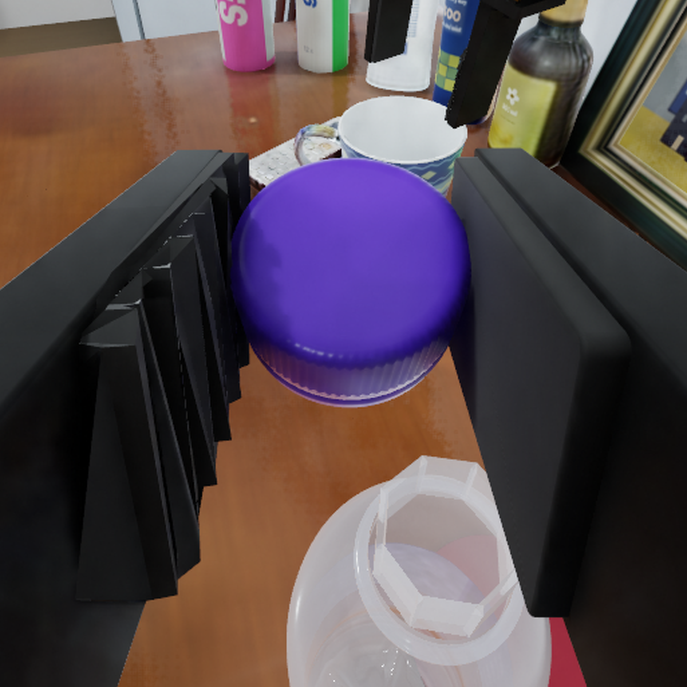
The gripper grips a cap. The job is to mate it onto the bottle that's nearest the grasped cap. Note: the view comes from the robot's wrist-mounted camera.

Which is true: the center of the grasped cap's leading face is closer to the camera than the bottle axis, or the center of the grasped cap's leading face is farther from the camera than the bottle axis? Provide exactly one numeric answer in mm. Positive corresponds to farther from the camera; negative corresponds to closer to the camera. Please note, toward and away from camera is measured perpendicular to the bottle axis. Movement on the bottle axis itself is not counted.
14.0
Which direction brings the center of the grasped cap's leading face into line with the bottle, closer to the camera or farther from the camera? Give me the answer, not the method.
closer
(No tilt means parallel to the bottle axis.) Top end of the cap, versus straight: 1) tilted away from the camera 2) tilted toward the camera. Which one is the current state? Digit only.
2
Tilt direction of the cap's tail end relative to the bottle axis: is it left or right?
right
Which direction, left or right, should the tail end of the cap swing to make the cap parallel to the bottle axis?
left
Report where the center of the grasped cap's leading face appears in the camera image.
[348, 305]
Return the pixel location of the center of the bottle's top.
[450, 527]
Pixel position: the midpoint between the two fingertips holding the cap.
[348, 245]
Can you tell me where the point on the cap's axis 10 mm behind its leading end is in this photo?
[349, 271]
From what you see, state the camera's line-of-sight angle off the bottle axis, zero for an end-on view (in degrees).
22
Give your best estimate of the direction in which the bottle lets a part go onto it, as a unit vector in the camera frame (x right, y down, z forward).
[0.00, 0.74, 0.68]
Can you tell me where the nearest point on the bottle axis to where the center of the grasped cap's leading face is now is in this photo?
[488, 421]
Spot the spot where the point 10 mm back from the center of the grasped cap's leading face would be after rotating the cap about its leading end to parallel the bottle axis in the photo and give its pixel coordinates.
[349, 256]
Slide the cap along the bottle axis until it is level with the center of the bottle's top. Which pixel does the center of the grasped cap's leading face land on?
[345, 423]
